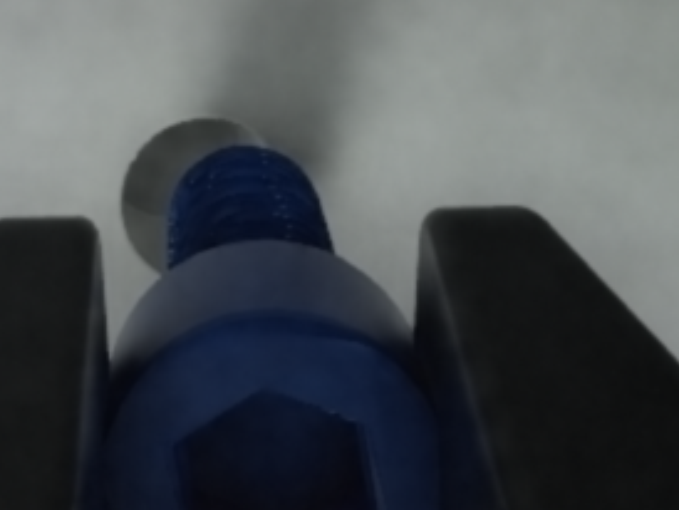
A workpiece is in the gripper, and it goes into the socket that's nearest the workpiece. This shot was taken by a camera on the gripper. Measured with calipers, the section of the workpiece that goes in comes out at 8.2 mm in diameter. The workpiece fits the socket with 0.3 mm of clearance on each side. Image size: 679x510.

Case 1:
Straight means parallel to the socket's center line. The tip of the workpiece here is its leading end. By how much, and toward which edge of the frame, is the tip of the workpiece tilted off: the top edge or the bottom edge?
4° toward the top edge
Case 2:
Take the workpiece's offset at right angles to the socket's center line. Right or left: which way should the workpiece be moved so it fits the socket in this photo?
left
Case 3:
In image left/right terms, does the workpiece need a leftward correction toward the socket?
Yes
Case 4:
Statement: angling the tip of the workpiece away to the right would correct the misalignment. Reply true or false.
false
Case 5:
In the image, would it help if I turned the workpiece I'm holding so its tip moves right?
No
